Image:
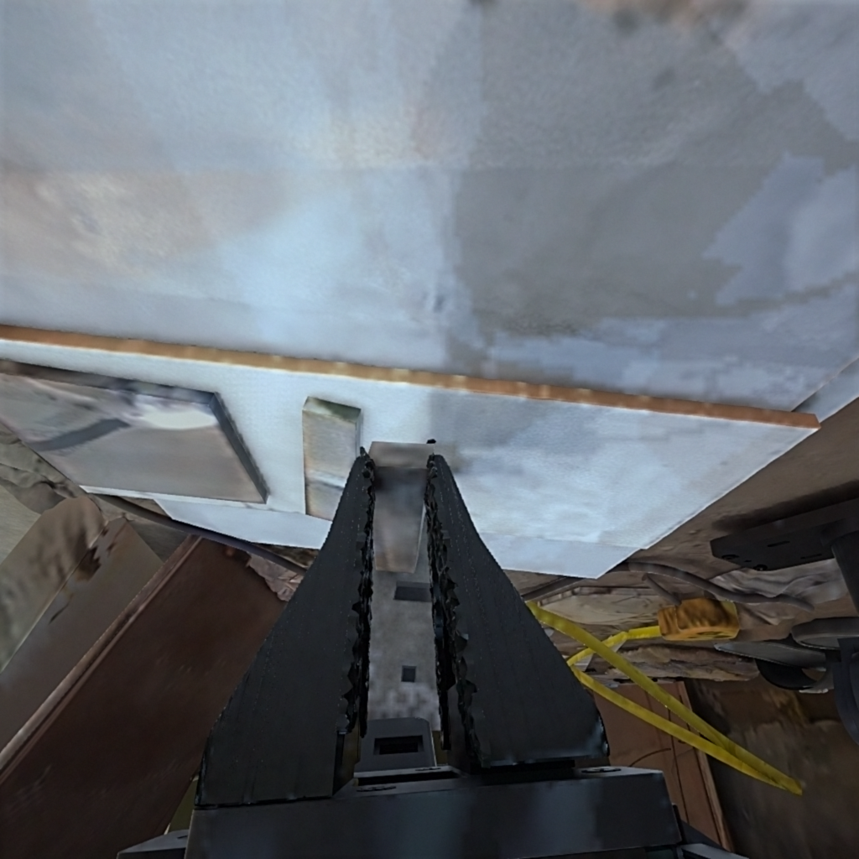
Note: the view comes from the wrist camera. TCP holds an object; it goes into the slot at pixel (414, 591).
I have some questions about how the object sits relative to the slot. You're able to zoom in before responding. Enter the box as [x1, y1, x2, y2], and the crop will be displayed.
[340, 480, 490, 630]
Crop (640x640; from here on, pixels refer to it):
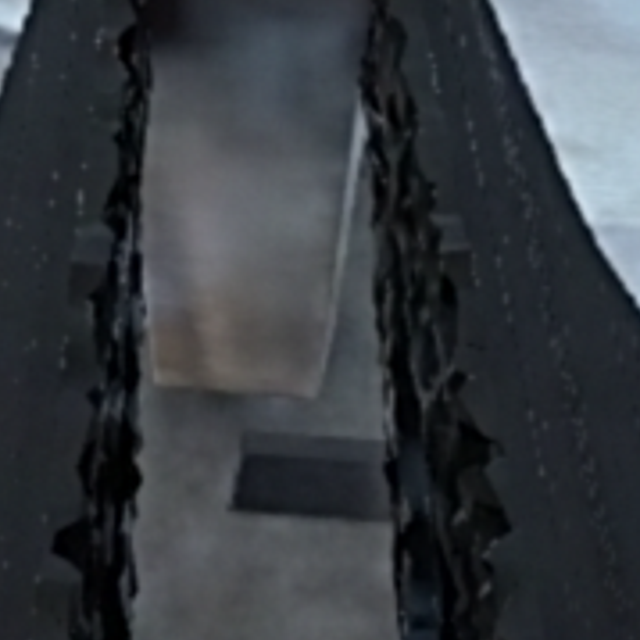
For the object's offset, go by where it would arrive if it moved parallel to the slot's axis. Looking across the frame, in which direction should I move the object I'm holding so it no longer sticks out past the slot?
To the right.
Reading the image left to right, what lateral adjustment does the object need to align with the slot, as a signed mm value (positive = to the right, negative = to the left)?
+8.6 mm
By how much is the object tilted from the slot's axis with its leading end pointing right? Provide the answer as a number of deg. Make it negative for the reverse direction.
1
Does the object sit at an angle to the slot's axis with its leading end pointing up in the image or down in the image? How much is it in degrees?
up, 1°
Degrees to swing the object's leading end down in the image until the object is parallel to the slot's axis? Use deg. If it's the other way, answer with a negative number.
1
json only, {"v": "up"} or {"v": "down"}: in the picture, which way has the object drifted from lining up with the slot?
{"v": "up"}
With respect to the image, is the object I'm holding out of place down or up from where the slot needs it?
up
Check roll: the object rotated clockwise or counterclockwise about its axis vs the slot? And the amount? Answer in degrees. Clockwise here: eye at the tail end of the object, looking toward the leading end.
clockwise, 3°
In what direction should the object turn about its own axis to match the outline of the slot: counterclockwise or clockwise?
counterclockwise
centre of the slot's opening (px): (318, 476)
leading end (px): (244, 358)
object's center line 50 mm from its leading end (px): (246, 196)
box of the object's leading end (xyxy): [154, 314, 332, 402]
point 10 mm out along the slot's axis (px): (323, 453)
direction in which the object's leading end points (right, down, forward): [-0.06, 0.53, 0.85]
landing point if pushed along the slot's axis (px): (243, 370)
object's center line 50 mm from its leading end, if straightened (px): (252, 191)
